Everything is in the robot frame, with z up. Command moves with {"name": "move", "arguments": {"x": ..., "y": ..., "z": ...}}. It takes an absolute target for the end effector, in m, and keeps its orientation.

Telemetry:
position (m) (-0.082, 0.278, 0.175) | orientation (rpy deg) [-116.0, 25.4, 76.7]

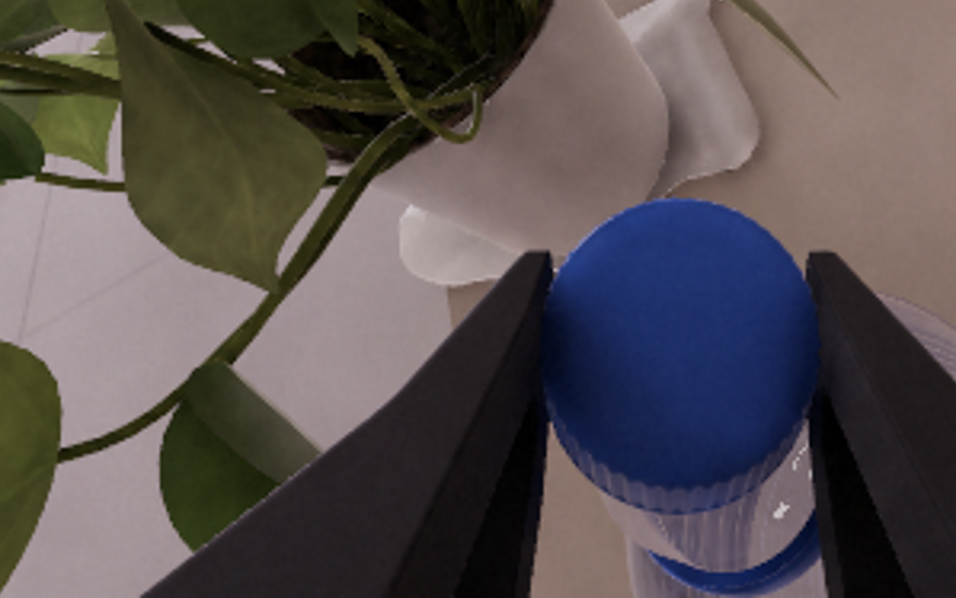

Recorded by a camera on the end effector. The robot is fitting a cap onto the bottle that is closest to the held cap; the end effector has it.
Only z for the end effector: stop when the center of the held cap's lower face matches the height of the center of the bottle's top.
{"name": "move", "arguments": {"x": -0.082, "y": 0.278, "z": 0.166}}

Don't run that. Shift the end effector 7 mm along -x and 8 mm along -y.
{"name": "move", "arguments": {"x": -0.089, "y": 0.270, "z": 0.175}}
